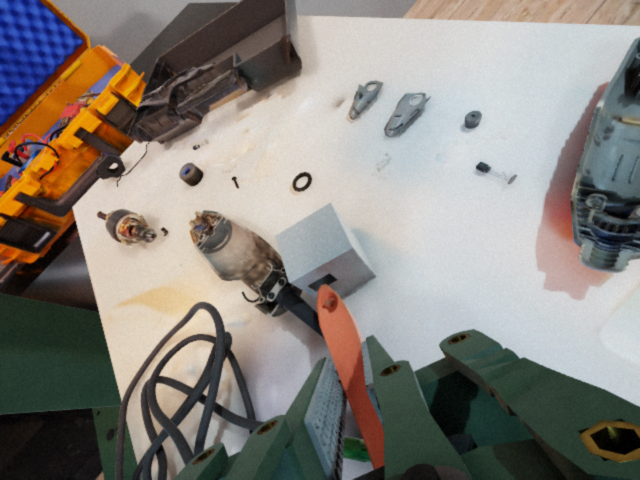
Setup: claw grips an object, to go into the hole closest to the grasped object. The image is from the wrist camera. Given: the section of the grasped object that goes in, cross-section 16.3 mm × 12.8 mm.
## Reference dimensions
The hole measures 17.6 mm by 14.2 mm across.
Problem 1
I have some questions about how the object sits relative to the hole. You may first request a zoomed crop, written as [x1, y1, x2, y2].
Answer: [260, 250, 390, 380]
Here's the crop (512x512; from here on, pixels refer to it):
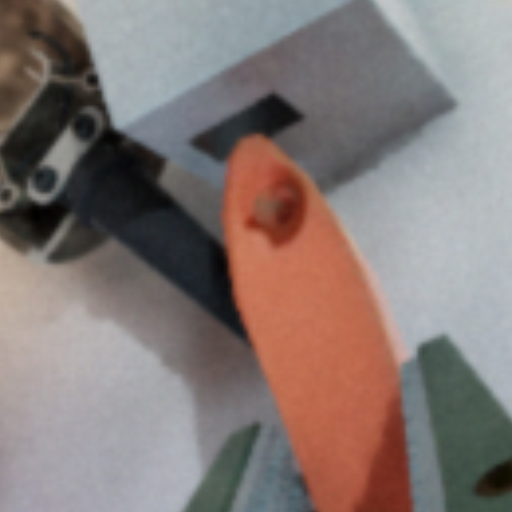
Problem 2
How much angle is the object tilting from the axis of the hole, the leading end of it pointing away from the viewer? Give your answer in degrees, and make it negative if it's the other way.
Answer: 13
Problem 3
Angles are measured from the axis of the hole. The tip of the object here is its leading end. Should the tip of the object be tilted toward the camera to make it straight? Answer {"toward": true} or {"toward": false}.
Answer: {"toward": true}
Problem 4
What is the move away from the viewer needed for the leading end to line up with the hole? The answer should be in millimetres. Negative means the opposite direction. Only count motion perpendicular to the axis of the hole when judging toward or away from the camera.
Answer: -4
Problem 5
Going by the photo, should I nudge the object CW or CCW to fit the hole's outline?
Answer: Nudge it 8° CCW.
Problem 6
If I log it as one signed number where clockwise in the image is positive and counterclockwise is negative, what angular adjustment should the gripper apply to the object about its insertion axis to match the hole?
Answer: -8°
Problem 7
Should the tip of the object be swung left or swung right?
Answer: It should be swung left.
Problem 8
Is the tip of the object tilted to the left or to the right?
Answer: The tip is tilted to the right.
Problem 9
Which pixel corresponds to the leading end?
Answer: x=258, y=154
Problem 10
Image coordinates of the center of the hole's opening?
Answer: x=246, y=129
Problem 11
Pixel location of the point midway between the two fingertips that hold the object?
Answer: x=374, y=474
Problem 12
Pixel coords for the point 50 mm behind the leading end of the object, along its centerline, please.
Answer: x=349, y=433
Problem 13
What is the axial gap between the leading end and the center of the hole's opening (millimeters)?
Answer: 3 mm
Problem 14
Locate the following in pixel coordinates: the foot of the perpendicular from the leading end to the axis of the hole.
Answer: x=253, y=146
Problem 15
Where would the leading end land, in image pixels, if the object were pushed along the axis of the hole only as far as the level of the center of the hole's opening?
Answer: x=252, y=137
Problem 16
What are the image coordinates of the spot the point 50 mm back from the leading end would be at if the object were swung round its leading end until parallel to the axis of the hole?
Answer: x=371, y=450
